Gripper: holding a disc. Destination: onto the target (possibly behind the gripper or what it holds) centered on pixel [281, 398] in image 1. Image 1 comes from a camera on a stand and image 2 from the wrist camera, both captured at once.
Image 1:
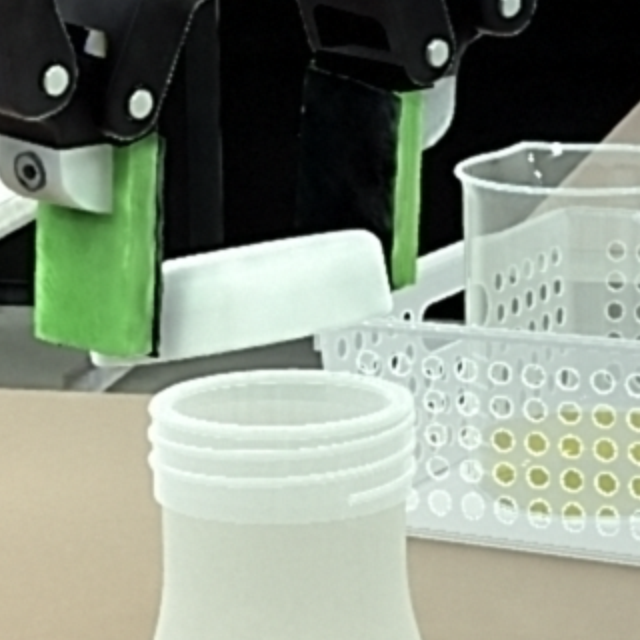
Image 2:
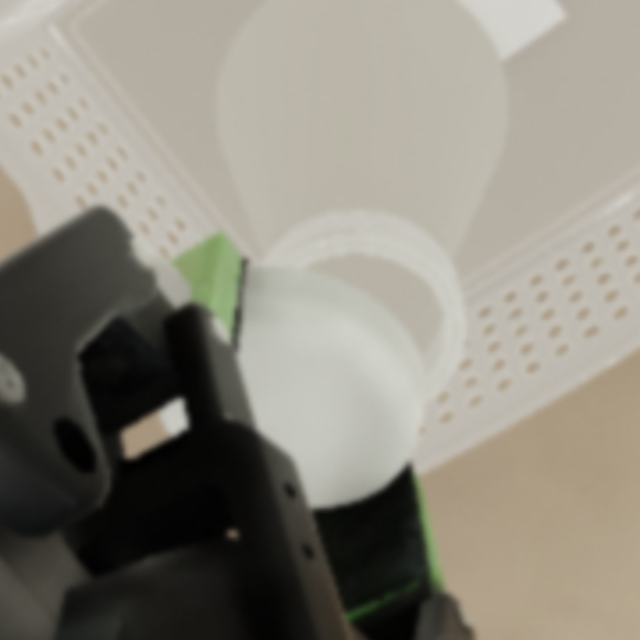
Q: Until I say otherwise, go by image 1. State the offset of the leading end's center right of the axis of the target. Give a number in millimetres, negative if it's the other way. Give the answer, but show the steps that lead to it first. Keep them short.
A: Leading end at (243, 338), target at (281, 398)
Gap along the axis ≈ 8.2 mm
Pushed straight on, it lands at (244, 384)
Its miss has a component of 36.7 px left
Scale that way ≈ 5.82 px/mm
Offset = 36.7 / 5.82 = 6.3 mm
=> -6.3
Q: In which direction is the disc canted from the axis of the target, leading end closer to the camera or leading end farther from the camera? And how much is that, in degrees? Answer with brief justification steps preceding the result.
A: If it were straight, the disc would be seen about 78° from end-on
It's seen about 86° from end-on
Its back end leans 86 - 78 = 8° farther from the camera, so its leading end points closer to the camera
=> Closer, 8 degrees
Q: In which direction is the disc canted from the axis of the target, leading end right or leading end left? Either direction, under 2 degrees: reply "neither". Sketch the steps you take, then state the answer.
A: Leading end at (243, 338)
10 mm back along its center line: (233, 281)
If it were straight, that would be at (242, 281)
The difference has a component of 9.0 px left
At about 5.79 px/mm, that's 9.0 / 5.79 = 1.6 mm
Its back end leans asin(1.6 / 10) = 9° that way, so its leading end points right
=> Right
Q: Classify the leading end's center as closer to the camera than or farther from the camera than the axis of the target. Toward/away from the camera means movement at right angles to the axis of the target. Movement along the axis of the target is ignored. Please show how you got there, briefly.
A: Image 1: leading end at (243, 338), target at (281, 398)
Image 2: leading end at (296, 373), target at (355, 335)
Let g be the gap along the axis, d the offset away from image 1's camera, and s the offset to the right in image 1
s ≈ -6.3 mm
In image 1 it looks 10.4 mm out along the axis: 0.97 g + 0.23 d = 10.4
In image 2 it looks -11.6 mm across the axis (right is positive): -0.99 d + 0.16 s = -11.6
Solving: g = 8.2 mm, d = 10.7 mm
=> Farther
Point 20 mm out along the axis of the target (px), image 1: (279, 283)
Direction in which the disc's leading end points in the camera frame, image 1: [0.18, 0.98, 0.00]
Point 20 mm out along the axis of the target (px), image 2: (354, 388)
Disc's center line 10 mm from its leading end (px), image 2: (284, 405)
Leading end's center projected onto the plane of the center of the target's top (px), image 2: (299, 352)
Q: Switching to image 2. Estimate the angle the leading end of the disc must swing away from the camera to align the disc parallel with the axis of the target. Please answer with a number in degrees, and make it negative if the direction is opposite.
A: 8
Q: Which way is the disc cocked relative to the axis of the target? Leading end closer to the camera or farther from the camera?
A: Closer
